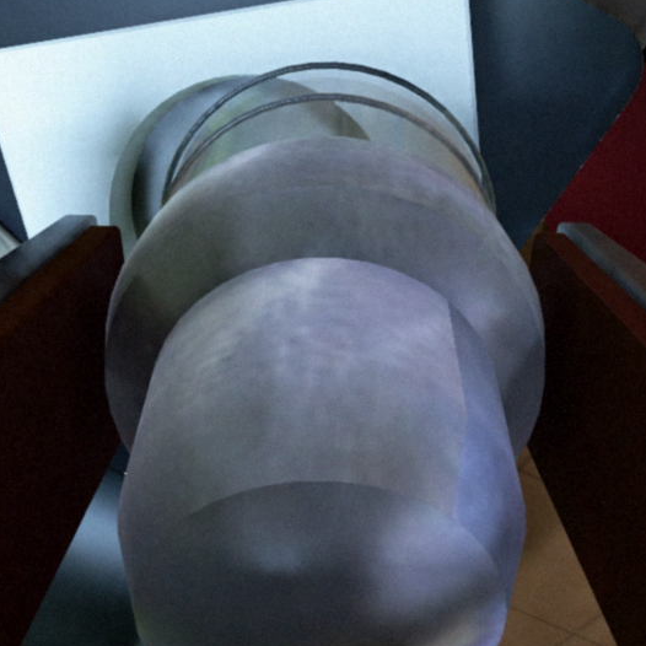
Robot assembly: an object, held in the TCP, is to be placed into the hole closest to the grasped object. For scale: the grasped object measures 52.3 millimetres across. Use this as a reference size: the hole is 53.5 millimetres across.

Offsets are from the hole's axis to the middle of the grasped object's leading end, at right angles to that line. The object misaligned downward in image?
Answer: No
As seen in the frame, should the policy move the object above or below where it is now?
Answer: Below
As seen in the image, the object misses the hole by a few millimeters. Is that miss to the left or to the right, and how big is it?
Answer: To the right, 14.3 mm
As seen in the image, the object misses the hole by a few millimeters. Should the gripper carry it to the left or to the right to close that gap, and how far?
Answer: To the left, 14.3 mm
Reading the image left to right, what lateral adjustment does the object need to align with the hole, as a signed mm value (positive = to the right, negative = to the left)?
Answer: -14.3 mm
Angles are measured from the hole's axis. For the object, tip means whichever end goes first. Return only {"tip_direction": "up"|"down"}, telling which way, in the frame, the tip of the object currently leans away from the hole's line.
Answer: {"tip_direction": "up"}
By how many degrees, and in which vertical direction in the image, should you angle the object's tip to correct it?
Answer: 8° down
